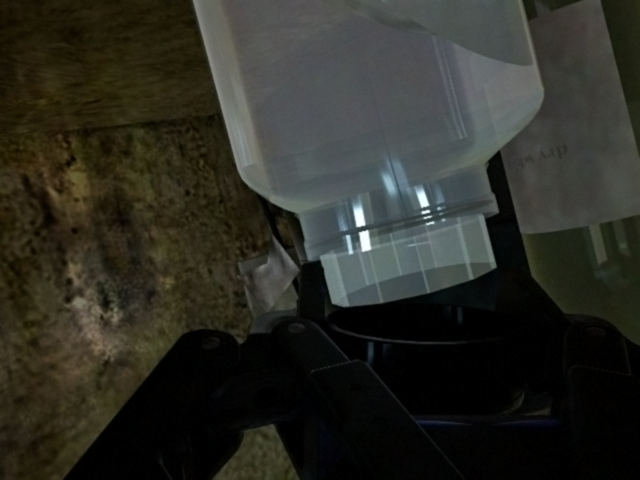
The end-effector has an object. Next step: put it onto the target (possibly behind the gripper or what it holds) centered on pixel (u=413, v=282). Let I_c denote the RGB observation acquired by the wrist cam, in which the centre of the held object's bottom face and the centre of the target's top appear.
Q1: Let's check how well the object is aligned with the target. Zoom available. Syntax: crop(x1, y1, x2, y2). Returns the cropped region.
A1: crop(260, 170, 560, 470)
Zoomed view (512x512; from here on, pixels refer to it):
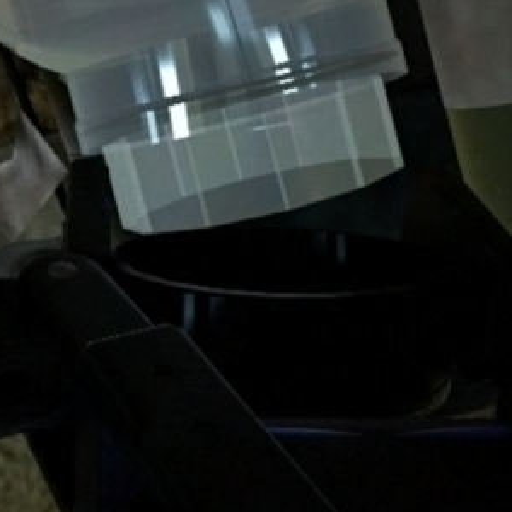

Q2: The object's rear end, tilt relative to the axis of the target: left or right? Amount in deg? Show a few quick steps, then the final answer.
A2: Leading end at [273, 255]
10 mm back along its center line: [273, 315]
If it were straight, that would be at [288, 314]
The difference has a component of 15.2 px left
At about 6.11 px/mm, that's 15.2 / 6.11 = 2.5 mm
Its rear end leans asin(2.5 / 10) = 14° that way, so its leading end points right
=> Left, 14°

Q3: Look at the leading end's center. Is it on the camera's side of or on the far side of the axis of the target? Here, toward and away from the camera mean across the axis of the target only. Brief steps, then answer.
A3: Leading end at [273, 255], target at [261, 192]
Gap along the axis ≈ 9.6 mm
Pushed straight on, it lands at [259, 199]
Its miss has a component of 6.4 px towards the camera
Scale that way ≈ 0.87 px/mm
Offset = 6.4 / 0.87 = 7.4 mm
=> Camera's side

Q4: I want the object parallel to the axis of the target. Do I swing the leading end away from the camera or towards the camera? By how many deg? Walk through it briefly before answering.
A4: Leading end at [273, 255]
10 mm back along its center line: [273, 315]
If it were straight, that would be at [288, 314]
The difference has a component of 0.0 px towards the camera
At about 1.67 px/mm, that's 0.0 / 1.67 = 0.0 mm
Its rear end leans asin(0.0 / 10) = 0° that way
=> 0°
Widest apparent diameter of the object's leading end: 346 px
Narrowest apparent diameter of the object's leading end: 71 px
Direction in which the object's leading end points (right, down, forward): [-0.01, -1.00, -0.06]
